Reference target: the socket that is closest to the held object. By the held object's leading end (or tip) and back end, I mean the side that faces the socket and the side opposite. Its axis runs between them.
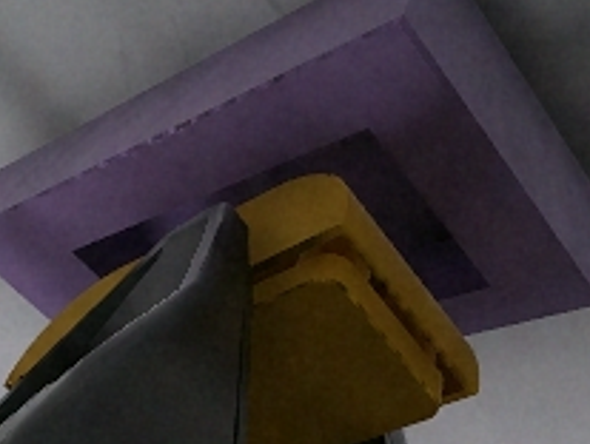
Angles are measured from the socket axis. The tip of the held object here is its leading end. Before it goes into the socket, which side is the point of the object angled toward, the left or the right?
It's angled toward the left.
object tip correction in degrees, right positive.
2
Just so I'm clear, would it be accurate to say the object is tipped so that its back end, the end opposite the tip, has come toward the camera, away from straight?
Yes
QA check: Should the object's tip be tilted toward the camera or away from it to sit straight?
The tip should be tilted 10° toward the camera.
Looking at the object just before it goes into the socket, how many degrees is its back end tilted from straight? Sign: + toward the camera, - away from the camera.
+10°
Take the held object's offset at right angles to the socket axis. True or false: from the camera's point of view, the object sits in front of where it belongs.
True
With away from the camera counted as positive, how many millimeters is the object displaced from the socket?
-1.5 mm
